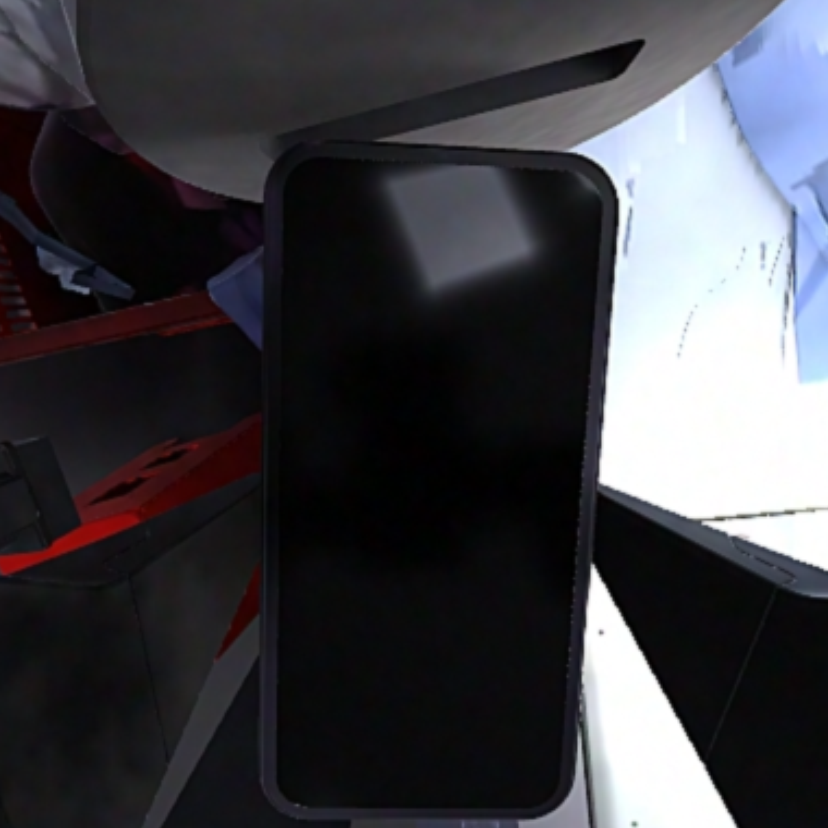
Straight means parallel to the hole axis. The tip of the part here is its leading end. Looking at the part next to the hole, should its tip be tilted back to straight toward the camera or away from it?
Its tip should be tilted back toward the camera.

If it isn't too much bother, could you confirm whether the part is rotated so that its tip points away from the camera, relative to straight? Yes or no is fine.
Yes

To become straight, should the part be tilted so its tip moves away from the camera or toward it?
It should be tilted so its tip moves toward the camera.

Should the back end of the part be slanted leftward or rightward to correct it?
It should be slanted rightward.

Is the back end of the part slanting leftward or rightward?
It slants leftward.

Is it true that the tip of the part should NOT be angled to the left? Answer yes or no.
no

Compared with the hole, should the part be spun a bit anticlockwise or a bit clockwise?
anticlockwise

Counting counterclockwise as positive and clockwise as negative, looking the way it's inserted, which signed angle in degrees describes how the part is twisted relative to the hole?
-8.1°

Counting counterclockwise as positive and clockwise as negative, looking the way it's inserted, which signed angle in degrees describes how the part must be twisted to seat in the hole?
8.1°
